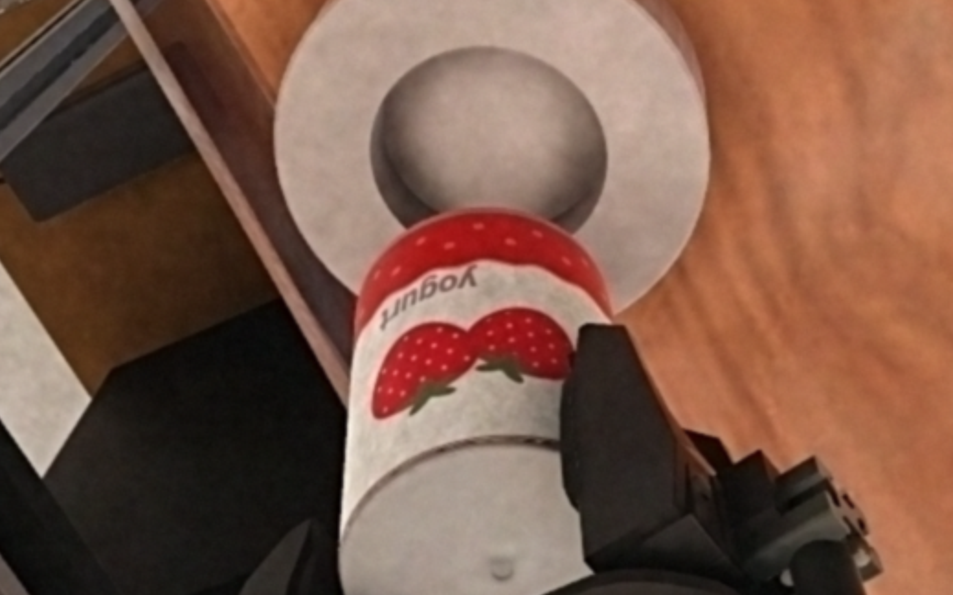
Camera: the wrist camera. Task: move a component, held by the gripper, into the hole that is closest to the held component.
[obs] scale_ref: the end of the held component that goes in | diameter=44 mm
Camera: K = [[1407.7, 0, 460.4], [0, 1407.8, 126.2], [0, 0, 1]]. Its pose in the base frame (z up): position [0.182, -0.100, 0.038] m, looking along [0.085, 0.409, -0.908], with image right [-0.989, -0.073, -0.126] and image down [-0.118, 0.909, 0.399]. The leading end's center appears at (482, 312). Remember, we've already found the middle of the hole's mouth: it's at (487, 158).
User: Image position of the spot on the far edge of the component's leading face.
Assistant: (458, 409)
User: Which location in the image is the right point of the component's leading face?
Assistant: (603, 329)
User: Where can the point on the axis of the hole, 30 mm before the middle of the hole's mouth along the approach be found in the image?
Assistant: (468, 232)
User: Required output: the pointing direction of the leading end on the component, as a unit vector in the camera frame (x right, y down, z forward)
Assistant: [-0.03, -0.47, 0.88]
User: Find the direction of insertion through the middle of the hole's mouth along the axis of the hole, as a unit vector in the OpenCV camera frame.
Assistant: [0.13, -0.40, 0.91]
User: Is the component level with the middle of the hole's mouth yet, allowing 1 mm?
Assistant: no
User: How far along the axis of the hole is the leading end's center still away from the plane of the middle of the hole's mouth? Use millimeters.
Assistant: 31.2 mm
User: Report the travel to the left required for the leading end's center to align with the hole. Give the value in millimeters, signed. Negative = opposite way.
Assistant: 5.6
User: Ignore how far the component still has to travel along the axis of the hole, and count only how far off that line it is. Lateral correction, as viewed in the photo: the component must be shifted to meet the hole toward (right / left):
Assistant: Left
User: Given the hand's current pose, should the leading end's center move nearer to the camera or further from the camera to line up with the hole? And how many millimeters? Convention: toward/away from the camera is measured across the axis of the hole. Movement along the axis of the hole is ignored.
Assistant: nearer, 14.1 mm
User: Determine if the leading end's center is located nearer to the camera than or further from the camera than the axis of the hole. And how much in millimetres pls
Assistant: further, 14.1 mm
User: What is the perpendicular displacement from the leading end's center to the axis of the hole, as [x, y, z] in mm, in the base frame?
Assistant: [3.8, -14.7, 0.0]
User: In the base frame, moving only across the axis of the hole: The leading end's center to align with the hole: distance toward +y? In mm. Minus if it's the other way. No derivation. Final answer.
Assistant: -14.7
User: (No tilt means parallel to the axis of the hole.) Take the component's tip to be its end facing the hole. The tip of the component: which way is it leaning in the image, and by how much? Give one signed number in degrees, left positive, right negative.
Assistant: 10°
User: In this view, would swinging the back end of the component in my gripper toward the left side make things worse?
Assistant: No
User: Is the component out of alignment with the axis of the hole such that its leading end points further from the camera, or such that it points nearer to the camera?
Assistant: nearer
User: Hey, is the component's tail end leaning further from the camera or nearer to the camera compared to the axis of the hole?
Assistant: further
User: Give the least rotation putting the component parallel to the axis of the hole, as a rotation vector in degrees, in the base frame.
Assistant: [4, 9, 0]
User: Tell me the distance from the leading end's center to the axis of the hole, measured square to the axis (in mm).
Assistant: 15.1 mm
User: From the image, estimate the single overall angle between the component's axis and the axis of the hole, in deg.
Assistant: 10°
